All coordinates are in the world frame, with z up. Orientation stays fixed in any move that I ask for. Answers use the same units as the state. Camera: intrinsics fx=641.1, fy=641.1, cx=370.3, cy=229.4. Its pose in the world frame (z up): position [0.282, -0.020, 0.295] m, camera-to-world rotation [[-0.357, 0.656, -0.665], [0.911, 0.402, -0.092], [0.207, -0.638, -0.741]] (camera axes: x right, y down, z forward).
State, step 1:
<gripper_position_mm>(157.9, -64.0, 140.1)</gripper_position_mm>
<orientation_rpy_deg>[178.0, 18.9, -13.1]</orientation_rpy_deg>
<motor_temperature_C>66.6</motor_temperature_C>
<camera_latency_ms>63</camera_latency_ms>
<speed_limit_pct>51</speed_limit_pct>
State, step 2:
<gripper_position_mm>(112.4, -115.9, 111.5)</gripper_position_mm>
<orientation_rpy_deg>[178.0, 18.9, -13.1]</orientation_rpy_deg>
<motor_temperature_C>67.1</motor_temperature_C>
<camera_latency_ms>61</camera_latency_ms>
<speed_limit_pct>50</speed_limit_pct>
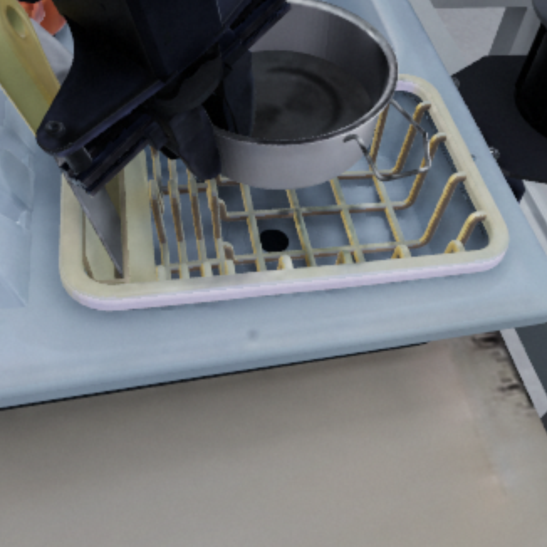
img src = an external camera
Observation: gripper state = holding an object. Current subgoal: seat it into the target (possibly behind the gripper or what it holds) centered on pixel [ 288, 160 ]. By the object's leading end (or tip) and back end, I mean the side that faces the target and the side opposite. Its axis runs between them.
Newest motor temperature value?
67.1 C
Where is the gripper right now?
(112.4, -115.9, 111.5)
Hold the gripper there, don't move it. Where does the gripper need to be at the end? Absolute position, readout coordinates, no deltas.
(112.4, -115.9, 111.5)
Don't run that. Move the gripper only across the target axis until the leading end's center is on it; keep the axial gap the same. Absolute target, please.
(122.1, -106.2, 111.5)
